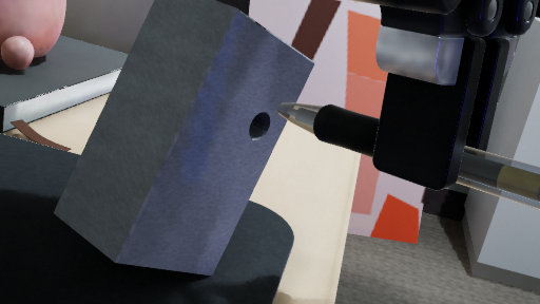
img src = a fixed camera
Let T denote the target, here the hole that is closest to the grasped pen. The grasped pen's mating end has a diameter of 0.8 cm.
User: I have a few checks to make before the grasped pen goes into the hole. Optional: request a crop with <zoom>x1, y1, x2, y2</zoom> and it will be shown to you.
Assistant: <zoom>220, 60, 350, 190</zoom>
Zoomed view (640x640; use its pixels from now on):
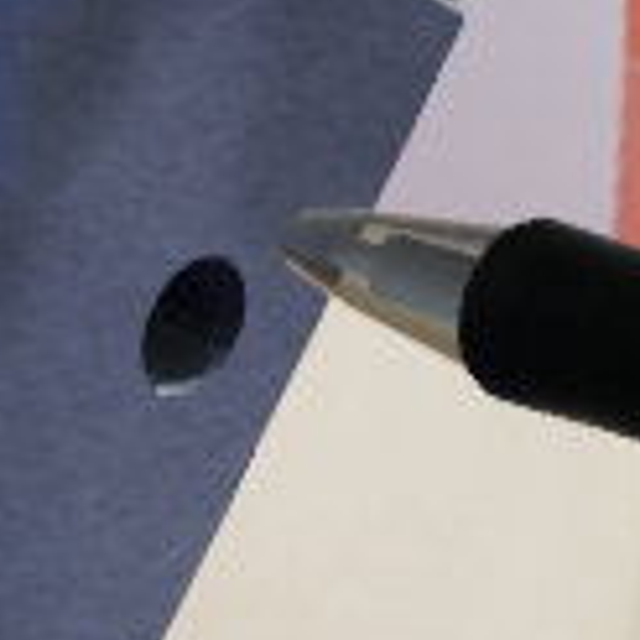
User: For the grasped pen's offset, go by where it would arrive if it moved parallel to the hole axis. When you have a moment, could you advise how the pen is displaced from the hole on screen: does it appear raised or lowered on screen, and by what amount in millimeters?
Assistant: Raised, 8 mm
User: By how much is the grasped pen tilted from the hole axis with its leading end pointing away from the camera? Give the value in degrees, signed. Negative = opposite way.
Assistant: +2
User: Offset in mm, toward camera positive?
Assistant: 3 mm
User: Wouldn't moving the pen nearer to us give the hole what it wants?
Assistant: No
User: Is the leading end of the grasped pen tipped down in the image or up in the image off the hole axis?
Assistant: down
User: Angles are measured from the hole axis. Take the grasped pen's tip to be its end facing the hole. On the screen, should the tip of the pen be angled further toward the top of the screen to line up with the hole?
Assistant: Yes
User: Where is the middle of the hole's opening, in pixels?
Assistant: (194, 325)
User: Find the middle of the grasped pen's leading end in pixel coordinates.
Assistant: (300, 240)
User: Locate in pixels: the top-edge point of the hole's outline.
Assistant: (226, 258)
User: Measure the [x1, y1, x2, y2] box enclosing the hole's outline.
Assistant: [141, 255, 246, 394]
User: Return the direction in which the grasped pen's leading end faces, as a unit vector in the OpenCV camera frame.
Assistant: [-0.74, -0.27, 0.62]
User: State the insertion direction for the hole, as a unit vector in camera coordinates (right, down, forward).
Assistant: [-0.72, -0.37, 0.59]
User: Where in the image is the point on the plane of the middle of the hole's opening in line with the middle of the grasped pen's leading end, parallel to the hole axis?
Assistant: (221, 203)
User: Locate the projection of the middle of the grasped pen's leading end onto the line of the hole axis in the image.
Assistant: (272, 364)
